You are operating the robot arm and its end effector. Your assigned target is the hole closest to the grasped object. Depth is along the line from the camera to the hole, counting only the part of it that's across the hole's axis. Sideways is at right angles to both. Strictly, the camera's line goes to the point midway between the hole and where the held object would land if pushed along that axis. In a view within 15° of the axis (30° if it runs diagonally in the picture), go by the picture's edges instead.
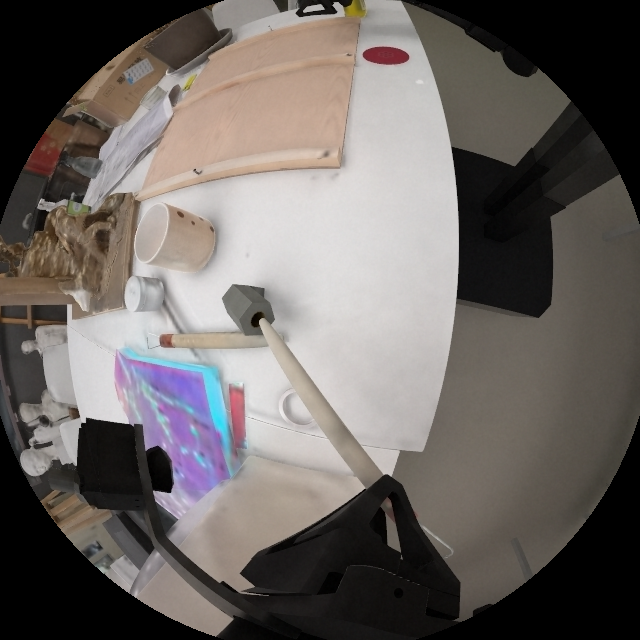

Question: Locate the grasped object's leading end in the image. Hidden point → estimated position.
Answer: (261, 320)
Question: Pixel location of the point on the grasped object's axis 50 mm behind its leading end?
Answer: (286, 359)
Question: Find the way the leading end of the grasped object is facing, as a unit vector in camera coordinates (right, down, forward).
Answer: [-0.54, -0.60, 0.59]
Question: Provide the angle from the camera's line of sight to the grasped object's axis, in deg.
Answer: 45 degrees
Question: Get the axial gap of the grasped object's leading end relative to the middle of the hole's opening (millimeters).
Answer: 7 mm
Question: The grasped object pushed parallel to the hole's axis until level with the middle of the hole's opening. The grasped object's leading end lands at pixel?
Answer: (258, 317)
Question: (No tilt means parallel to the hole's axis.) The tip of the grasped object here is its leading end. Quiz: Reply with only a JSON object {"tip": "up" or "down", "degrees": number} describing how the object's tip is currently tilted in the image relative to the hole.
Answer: {"tip": "up", "degrees": 10}
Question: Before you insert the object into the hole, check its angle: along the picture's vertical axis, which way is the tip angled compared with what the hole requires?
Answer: Up
